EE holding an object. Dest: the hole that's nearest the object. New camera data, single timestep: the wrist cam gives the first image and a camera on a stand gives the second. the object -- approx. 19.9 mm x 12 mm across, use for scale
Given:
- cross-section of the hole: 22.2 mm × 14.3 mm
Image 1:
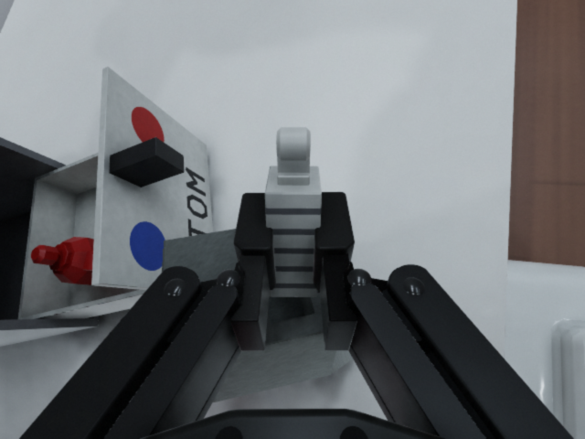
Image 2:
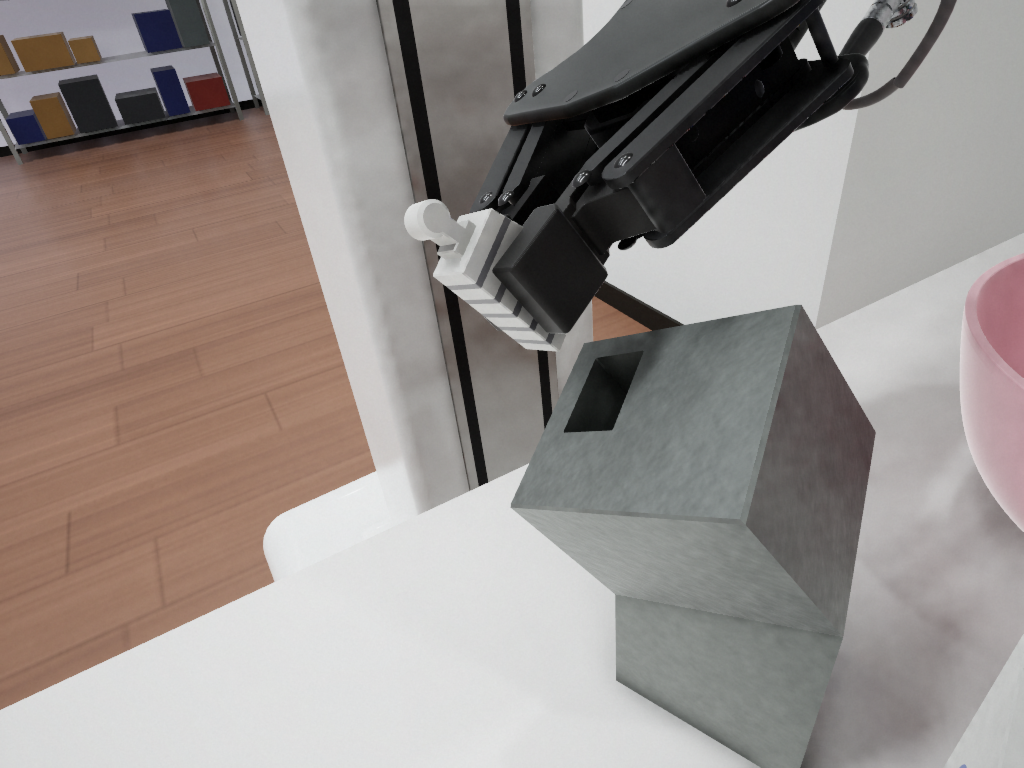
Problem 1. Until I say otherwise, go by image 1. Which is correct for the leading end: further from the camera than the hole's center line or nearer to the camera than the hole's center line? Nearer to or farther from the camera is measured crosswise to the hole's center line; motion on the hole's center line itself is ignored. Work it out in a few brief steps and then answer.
Image 1: leading end at [293, 270], hole at [285, 287]
Image 2: leading end at [559, 309], hole at [603, 391]
Let g be the gap along the axis, d the offset away from image 1's camera, and s the offset to the right in image 1
s ≈ 2.5 mm
In image 1 it looks 4.5 mm out along the axis: 0.51 g + 0.86 d - 0.02 s = 4.5
In image 2 it looks 19.7 mm out along the axis: 0.81 g - 0.28 d + 0.52 s = 19.7
Solving: g = 20.4 mm, d = -6.8 mm
Final answer: Nearer

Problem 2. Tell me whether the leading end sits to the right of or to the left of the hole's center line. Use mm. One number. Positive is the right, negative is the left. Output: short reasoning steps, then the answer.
Leading end at [293, 270], hole at [285, 287]
Gap along the axis ≈ 20.4 mm
Pushed straight in, it lands at [294, 306]
Its miss has a component of 7.6 px to the right
Scale that way ≈ 3.05 px/mm
Offset = 7.6 / 3.05 = 2.5 mm
Final answer: 2.5

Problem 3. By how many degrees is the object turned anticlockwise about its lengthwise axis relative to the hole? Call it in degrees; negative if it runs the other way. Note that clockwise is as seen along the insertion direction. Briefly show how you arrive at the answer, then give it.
Across its leading end, its midline runs from [272, 270] to [315, 270]
Matched to the hole, that would run from [272, 273] to [314, 267]
So it's rolled about 13° clockwise
Final answer: -13

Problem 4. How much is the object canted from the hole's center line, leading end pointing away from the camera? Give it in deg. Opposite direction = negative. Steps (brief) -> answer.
Leading end at [293, 270]
30 mm back along its center line: [293, 170]
If it were straight, that would be at [293, 188]
The difference has a component of 21.8 px further from the camera
At about 3.03 px/mm, that's 21.8 / 3.03 = 7.2 mm
Its back end leans asin(7.2 / 30) = 14° that way, so its leading end points nearer to the camera
Final answer: -14
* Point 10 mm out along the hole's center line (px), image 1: [285, 271]
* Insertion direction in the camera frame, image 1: [0.01, 0.68, 0.74]
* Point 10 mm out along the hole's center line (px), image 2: [578, 364]
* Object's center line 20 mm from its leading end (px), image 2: [491, 263]
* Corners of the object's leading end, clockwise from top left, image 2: [558, 271], [594, 268], [560, 352], [526, 349]
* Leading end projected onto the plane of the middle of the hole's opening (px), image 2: [609, 367]

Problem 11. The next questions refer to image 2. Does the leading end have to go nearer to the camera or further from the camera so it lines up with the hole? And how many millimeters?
5.6 mm nearer

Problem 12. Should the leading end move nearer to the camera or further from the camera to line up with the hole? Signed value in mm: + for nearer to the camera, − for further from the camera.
5.6
